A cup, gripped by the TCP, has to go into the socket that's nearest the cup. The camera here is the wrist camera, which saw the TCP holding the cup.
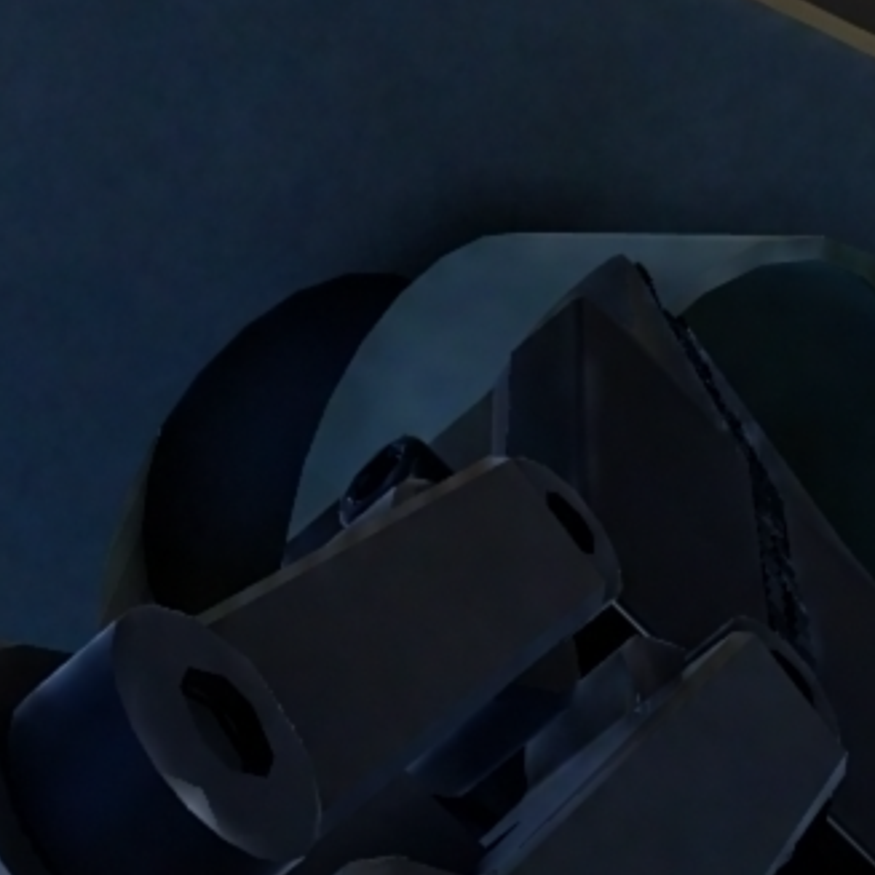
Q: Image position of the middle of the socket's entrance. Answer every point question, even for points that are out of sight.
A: (293, 532)

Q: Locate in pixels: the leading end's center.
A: (444, 474)

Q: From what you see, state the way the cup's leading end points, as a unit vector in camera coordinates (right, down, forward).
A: [-0.35, 0.09, 0.93]

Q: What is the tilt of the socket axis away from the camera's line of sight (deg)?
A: 15°

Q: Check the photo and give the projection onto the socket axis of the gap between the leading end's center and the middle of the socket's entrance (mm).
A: 11 mm

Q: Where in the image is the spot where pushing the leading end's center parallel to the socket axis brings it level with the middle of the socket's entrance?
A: (446, 437)

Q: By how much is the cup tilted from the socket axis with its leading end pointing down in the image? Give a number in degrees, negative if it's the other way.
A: 4

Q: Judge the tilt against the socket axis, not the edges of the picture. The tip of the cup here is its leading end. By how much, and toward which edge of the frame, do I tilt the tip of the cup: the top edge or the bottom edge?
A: 4° toward the top edge

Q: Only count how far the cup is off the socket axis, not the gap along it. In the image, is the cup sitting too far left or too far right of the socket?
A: Right

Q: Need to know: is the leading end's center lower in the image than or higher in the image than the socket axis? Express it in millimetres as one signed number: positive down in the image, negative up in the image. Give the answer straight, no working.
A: -7

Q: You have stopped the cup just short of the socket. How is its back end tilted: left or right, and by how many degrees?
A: Right, 20°

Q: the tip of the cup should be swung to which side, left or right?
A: right
